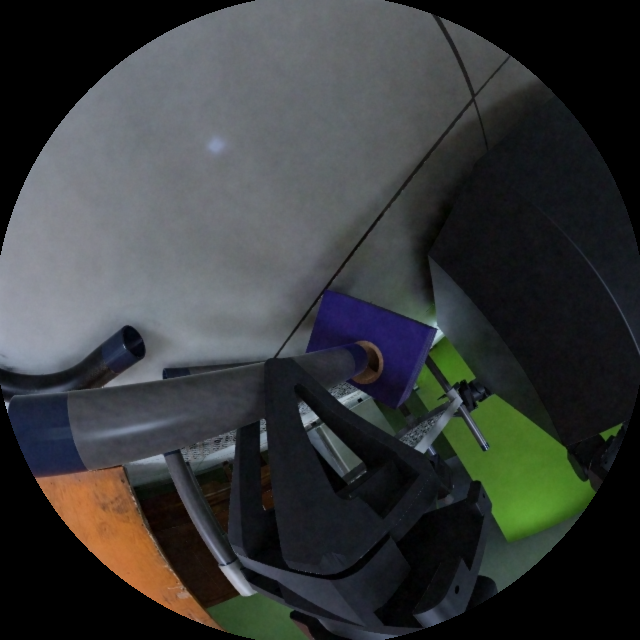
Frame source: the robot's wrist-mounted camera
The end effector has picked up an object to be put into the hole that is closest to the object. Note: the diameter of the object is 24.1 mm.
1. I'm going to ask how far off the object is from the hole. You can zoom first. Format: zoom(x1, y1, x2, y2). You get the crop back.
zoom(310, 300, 410, 400)
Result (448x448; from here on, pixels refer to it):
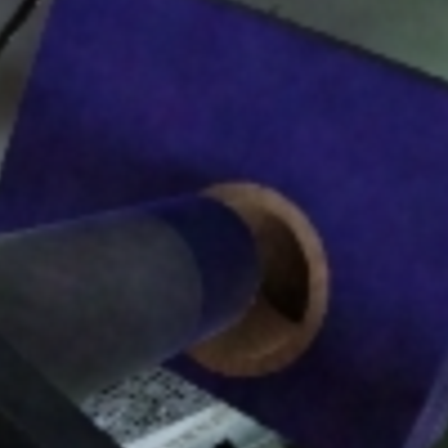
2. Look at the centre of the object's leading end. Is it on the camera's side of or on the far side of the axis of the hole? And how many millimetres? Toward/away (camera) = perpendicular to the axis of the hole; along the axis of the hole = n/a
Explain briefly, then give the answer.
Leading end at [197, 264], hole at [237, 280]
Gap along the axis ≈ 12.6 mm
Pushed straight in, it lands at [231, 256]
Its miss has a component of 0.7 px away from the camera
Scale that way ≈ 4.91 px/mm
Offset = 0.7 / 4.91 = 0.1 mm
So: far side, 0.1 mm
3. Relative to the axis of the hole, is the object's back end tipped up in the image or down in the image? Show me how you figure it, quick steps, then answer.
Leading end at [197, 264]
30 mm back along its center line: [103, 298]
If it were straight, that would be at [94, 285]
The difference has a component of 14.6 px down in the image
At about 6.89 px/mm, that's 14.6 / 6.89 = 2.1 mm
Its back end leans asin(2.1 / 30) = 4° that way, so its leading end points up in the image
So: down
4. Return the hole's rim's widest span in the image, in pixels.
159 px
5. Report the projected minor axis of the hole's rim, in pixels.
140 px
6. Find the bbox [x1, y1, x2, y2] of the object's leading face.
[136, 194, 262, 333]
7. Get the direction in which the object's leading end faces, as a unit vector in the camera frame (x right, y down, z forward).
[0.58, -0.02, 0.82]
